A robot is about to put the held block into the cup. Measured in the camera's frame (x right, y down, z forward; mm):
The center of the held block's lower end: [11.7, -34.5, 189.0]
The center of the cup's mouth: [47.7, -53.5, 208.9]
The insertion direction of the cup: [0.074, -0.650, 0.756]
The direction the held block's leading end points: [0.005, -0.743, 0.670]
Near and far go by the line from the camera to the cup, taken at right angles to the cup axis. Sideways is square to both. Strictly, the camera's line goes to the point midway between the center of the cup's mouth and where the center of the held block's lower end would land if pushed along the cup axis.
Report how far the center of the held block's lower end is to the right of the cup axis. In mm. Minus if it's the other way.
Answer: -34
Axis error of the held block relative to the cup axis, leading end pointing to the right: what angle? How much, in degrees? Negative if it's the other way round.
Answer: -3
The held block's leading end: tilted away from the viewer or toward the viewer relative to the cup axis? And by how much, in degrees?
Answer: 8° toward
